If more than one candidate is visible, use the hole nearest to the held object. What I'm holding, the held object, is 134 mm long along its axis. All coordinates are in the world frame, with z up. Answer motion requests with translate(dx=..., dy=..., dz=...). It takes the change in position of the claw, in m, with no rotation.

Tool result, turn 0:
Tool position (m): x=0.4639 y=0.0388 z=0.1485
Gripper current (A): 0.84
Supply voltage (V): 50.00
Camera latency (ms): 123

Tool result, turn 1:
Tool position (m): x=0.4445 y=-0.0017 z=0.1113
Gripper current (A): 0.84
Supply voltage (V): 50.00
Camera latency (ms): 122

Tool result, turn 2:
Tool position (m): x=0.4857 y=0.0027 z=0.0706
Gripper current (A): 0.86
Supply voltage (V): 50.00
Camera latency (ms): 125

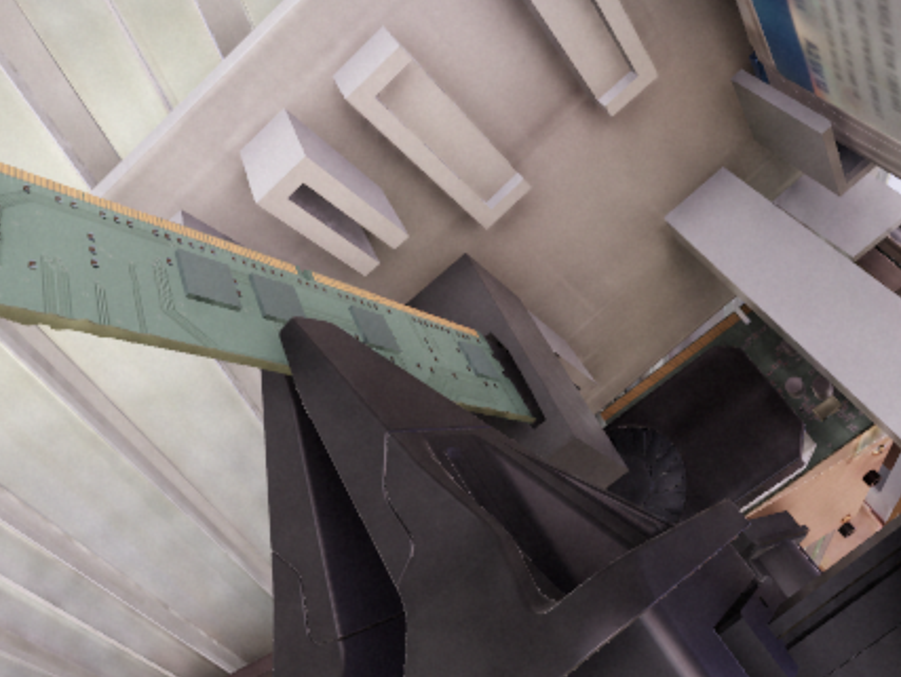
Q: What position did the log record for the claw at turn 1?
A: x=0.4445 y=-0.0017 z=0.1113
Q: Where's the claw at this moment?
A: x=0.4857 y=0.0027 z=0.0706
